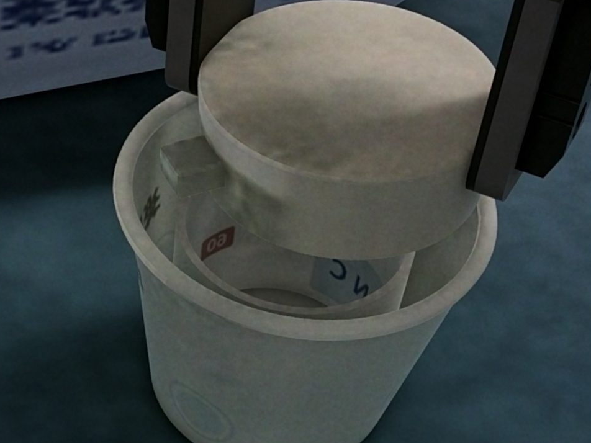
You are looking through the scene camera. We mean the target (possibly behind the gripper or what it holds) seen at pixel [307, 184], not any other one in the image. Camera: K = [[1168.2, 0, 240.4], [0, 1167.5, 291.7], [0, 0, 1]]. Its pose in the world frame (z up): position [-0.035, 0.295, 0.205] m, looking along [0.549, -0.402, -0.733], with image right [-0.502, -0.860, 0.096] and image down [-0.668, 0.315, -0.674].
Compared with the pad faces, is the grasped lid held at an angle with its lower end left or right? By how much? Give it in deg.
0 degrees
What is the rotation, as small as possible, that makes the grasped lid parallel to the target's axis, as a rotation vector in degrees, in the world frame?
[2, -3, 0]
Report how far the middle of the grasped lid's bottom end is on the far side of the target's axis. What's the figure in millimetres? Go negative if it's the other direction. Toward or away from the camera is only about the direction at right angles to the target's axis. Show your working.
Lower end at (341, 163), target at (307, 184)
Gap along the axis ≈ 4.7 mm
Pushed straight in, it lands at (337, 182)
Its miss has a component of 8.3 px farther from the camera
Scale that way ≈ 3.46 px/mm
Offset = 8.3 / 3.46 = 2.4 mm
Answer: 2.4
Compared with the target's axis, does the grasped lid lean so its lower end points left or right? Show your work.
Lower end at (341, 163)
10 mm back along its center line: (346, 120)
If it were straight, that would be at (350, 122)
The difference has a component of 3.6 px left
At about 5.49 px/mm, that's 3.6 / 5.49 = 0.7 mm
Its top leans asin(0.7 / 10) = 4° that way, so its lower end points right
Answer: right
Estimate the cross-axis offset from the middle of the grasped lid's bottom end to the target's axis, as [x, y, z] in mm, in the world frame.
[1.7, 5.7, 0.0]
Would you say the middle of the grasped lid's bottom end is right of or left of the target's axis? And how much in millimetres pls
right, 5.5 mm
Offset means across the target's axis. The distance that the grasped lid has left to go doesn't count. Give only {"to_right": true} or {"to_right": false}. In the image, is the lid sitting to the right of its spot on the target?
{"to_right": true}
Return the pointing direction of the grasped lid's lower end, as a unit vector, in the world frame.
[-0.06, -0.03, -1.00]
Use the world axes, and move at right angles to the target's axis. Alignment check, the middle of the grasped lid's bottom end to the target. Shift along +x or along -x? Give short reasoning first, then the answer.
Move right ≈ -5.5 mm, along [-0.65, -0.76, 0.00]
Move farther from the camera ≈ -2.4 mm, along [0.76, -0.65, 0.00]
x: -5.5 × -0.65 + -2.4 × 0.76 = 1.8 mm
Answer: +x
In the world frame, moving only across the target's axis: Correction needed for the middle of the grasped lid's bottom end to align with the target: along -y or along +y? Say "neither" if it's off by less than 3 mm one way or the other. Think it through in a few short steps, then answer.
Move right ≈ -5.5 mm, along [-0.65, -0.76, 0.00]
Move farther from the camera ≈ -2.4 mm, along [0.76, -0.65, 0.00]
y: -5.5 × -0.76 + -2.4 × -0.65 = 5.7 mm
Answer: +y
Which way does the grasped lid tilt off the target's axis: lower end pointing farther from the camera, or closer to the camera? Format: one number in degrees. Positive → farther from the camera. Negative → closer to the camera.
-1
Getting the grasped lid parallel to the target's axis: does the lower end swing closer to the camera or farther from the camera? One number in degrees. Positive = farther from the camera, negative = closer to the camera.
1
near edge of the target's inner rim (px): (280, 313)
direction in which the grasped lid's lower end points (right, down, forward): [-0.03, 0.70, 0.71]
